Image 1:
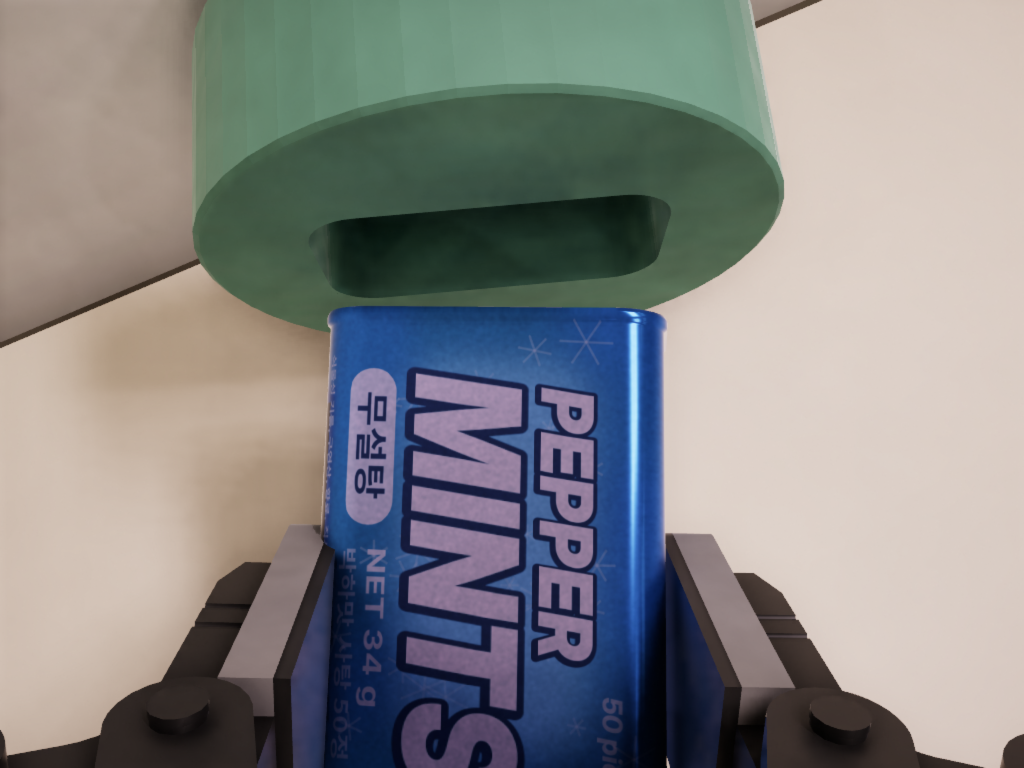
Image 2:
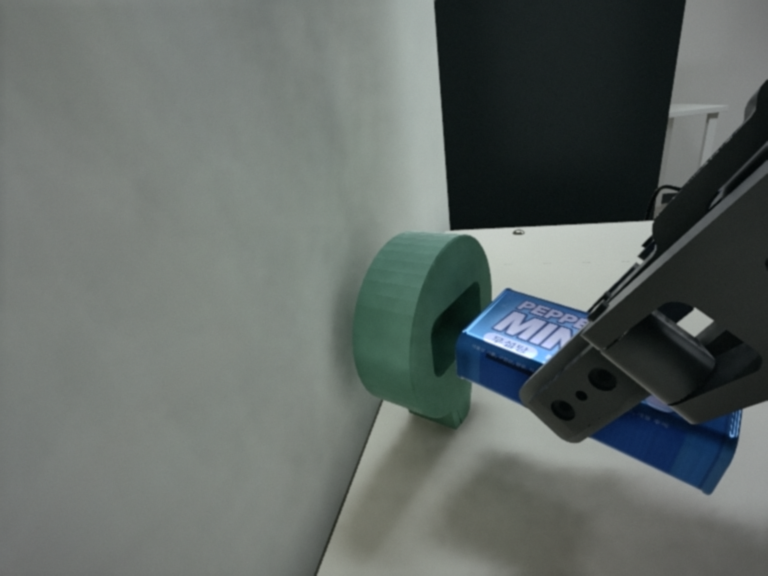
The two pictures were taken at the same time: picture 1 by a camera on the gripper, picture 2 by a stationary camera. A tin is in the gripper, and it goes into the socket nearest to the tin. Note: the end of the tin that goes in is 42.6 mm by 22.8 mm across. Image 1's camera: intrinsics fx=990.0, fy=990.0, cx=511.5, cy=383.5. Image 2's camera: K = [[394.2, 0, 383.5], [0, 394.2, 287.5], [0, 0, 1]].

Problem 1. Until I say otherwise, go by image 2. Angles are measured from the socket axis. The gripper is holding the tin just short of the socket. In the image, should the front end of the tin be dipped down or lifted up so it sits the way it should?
down
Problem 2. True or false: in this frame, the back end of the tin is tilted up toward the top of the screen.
False
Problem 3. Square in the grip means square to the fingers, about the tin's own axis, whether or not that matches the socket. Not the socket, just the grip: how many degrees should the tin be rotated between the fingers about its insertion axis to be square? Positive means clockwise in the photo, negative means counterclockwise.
9°
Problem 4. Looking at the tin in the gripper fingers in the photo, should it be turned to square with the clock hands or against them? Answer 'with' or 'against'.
with
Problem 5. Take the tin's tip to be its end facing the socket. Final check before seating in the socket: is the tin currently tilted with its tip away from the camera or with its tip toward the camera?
It is tilted with its tip 3° away from the camera.
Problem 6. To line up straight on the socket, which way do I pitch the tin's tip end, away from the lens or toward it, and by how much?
Toward the lens, 3°
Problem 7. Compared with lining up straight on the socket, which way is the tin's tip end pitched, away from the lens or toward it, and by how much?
Away from the lens, 3°
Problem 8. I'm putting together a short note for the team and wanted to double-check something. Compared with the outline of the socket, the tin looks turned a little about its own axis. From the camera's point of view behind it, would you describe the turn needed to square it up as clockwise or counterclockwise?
Clockwise
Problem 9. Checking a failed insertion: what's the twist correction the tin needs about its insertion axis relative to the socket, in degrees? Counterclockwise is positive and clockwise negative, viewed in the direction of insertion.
-7°
